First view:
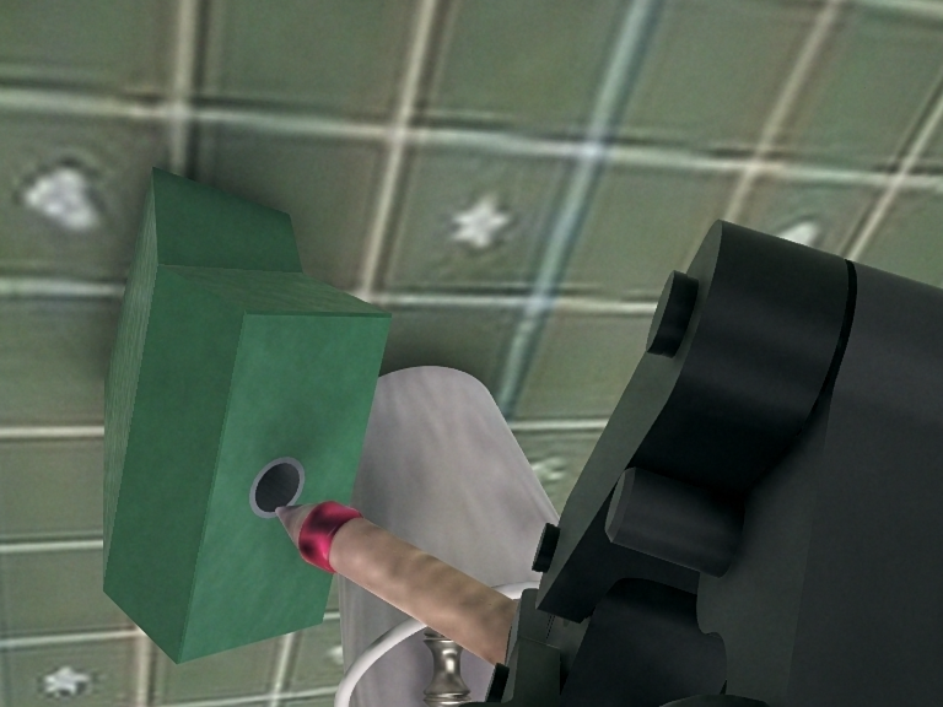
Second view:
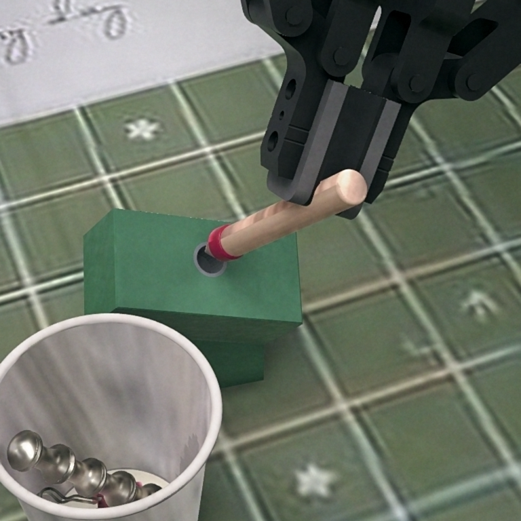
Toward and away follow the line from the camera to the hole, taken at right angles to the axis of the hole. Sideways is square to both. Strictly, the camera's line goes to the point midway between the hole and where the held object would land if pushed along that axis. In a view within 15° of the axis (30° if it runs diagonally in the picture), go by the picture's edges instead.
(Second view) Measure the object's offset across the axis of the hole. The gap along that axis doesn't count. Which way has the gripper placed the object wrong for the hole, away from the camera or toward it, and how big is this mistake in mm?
Toward the camera, 1.4 mm.
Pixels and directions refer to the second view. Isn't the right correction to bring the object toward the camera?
No
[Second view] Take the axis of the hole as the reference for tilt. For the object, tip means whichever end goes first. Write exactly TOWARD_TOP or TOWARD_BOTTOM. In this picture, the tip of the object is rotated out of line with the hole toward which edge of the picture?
TOWARD_TOP
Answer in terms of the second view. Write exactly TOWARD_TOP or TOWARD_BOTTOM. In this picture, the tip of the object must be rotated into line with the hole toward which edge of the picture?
TOWARD_BOTTOM
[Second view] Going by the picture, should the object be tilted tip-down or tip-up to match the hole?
tip-down
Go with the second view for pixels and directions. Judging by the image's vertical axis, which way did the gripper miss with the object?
Up
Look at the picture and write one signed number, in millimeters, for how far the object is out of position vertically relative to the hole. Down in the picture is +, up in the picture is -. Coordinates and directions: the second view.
-3.1 mm
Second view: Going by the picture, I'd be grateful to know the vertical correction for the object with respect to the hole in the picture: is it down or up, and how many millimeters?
Down, 3.1 mm
